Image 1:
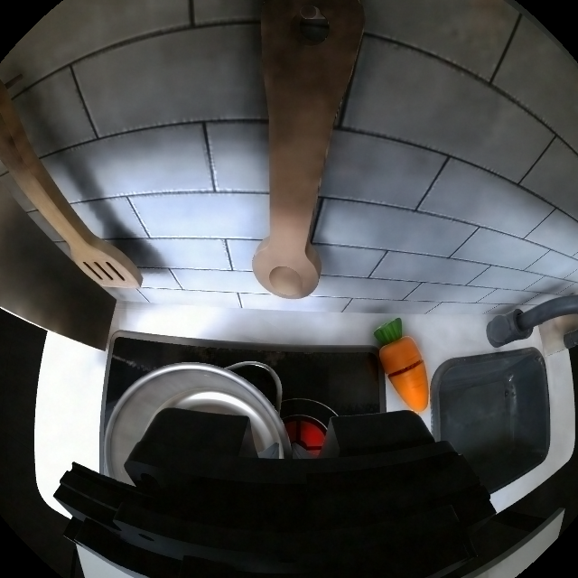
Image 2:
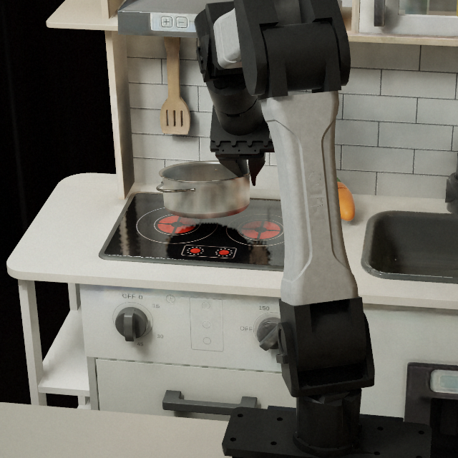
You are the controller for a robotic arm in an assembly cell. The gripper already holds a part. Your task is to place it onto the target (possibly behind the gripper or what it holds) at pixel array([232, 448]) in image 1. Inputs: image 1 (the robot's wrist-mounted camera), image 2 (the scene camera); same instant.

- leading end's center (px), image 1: (210, 456)
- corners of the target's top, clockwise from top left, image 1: (115, 335), (377, 351), (375, 528), (105, 503)
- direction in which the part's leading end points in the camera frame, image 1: [-0.02, 0.60, 0.80]
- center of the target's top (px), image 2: (218, 228)
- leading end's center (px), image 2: (207, 209)
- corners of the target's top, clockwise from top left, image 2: (135, 192), (325, 203), (310, 268), (102, 254)
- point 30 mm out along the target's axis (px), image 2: (217, 207)
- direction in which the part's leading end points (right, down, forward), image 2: [0.03, 0.96, 0.27]
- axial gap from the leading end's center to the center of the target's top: 28 mm
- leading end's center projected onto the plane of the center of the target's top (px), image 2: (207, 228)
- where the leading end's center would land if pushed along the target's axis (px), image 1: (217, 450)
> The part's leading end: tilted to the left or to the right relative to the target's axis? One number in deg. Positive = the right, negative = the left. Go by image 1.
+3
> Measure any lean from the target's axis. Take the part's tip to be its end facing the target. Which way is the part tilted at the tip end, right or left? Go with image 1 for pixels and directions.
Right
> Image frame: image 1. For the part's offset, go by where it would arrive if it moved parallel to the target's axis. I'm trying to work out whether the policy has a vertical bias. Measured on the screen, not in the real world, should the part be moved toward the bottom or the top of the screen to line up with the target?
Top
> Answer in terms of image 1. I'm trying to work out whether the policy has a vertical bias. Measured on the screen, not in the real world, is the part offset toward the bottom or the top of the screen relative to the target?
Bottom
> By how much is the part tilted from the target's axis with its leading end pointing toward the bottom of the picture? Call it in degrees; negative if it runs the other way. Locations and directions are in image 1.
+12
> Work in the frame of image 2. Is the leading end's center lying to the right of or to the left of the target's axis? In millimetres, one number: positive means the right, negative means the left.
-14
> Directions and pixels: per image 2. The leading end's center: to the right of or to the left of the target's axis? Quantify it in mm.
14 mm left
